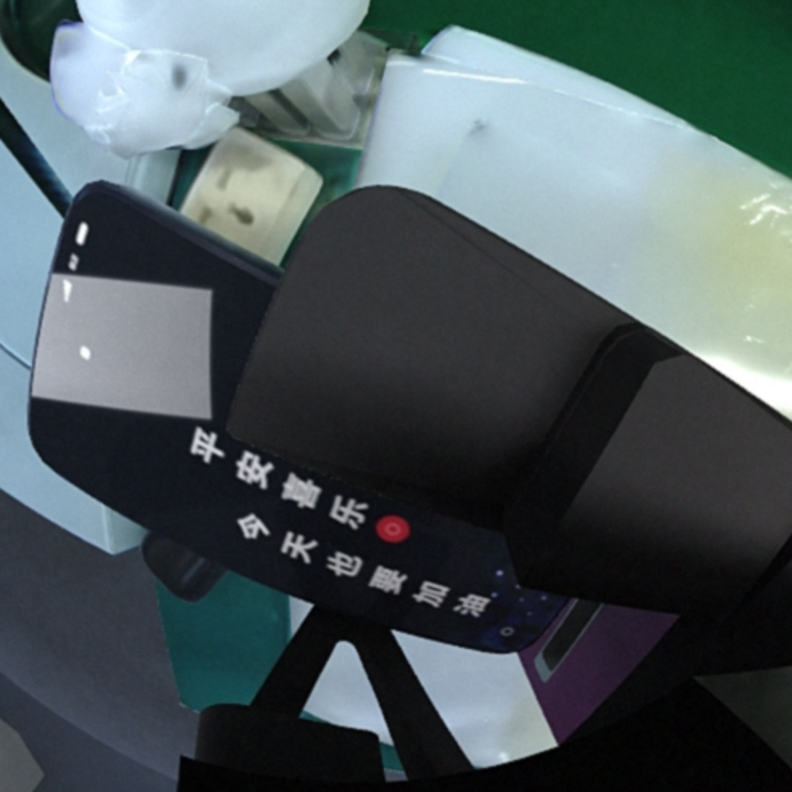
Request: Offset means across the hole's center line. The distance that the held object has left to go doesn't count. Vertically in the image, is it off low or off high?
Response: High
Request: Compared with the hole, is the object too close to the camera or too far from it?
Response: Too close
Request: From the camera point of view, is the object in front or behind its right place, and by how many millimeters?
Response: In front, 15.7 mm
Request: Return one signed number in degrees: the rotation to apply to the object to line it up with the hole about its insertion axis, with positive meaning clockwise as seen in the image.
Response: -4
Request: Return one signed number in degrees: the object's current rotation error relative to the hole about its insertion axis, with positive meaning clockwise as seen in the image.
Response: 4
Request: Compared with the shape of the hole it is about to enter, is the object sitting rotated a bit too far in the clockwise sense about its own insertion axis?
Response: Yes
